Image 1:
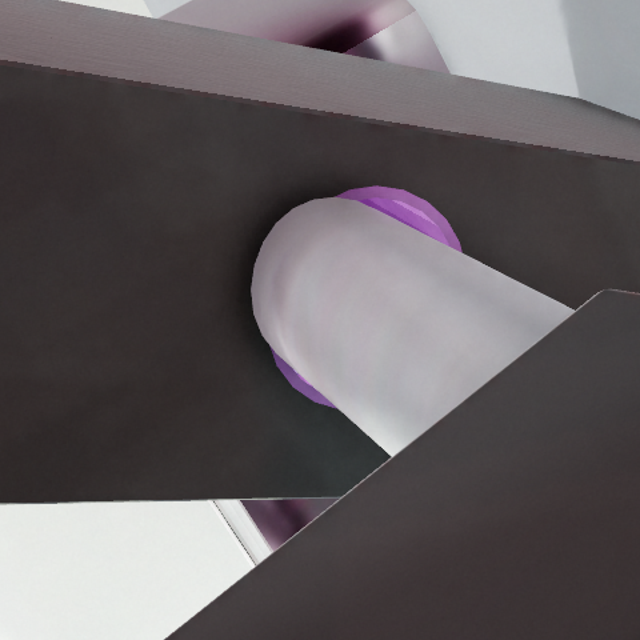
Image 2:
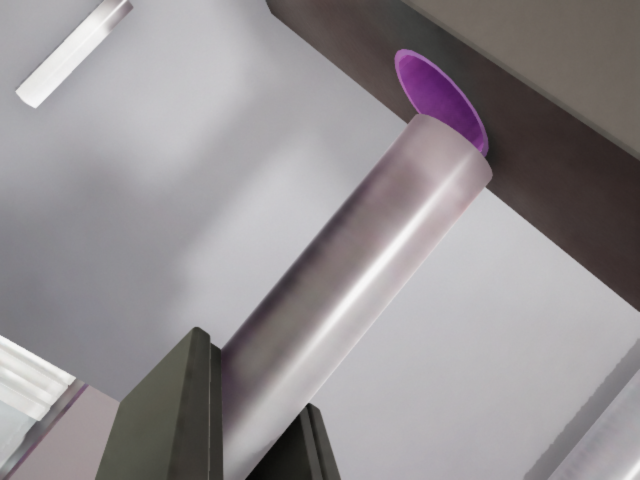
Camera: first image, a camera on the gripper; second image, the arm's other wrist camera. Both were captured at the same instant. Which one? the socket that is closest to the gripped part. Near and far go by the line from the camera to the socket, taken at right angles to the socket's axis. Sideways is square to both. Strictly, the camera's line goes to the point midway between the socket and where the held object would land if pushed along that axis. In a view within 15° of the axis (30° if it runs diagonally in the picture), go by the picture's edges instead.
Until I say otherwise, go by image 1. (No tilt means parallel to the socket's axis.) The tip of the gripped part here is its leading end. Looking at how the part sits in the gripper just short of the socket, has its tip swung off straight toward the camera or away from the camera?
Its tip has swung 9° away from the camera.
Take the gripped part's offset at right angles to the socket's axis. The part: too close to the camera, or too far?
Too close
